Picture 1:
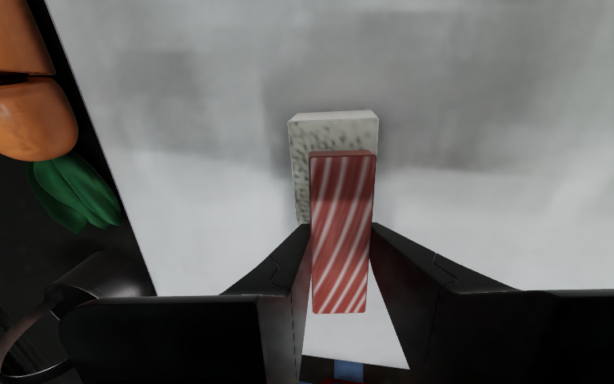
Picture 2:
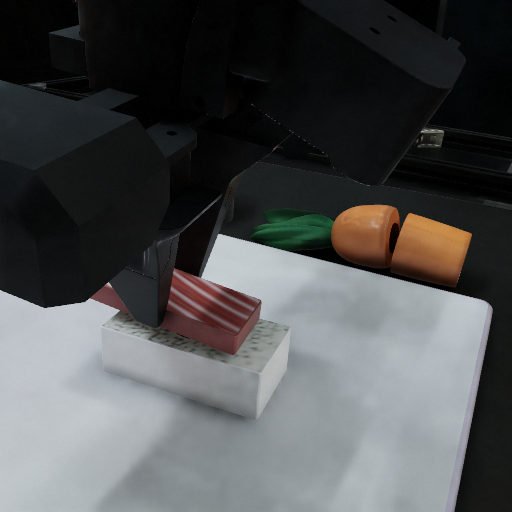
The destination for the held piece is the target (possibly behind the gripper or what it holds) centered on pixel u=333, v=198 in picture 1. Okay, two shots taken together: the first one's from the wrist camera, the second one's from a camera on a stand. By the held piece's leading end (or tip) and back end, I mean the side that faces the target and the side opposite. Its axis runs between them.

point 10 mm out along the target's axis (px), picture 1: [332, 209]
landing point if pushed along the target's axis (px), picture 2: [165, 318]
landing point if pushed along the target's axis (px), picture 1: [337, 224]
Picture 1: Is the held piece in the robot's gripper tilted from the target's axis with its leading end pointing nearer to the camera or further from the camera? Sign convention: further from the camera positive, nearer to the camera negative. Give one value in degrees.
6
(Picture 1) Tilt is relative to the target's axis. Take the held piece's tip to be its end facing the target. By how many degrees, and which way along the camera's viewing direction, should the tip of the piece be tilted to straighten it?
6° toward the camera
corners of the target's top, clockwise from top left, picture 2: [98, 324], [146, 286], [292, 324], [261, 372]
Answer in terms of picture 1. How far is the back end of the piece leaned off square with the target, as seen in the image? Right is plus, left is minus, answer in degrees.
8°
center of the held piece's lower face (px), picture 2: [165, 306]
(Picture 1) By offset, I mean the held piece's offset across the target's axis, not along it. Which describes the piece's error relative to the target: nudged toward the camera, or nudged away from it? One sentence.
It's nudged away from the camera.
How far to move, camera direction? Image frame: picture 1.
14 mm toward the camera.
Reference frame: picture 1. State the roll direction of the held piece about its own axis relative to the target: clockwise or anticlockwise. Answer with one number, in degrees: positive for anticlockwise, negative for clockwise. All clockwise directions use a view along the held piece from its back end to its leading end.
-1
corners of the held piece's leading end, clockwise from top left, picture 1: [308, 150], [369, 149], [360, 296], [311, 297]
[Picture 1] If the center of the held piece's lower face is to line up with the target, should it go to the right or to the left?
left
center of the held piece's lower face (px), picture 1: [337, 231]
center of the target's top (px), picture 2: [197, 324]
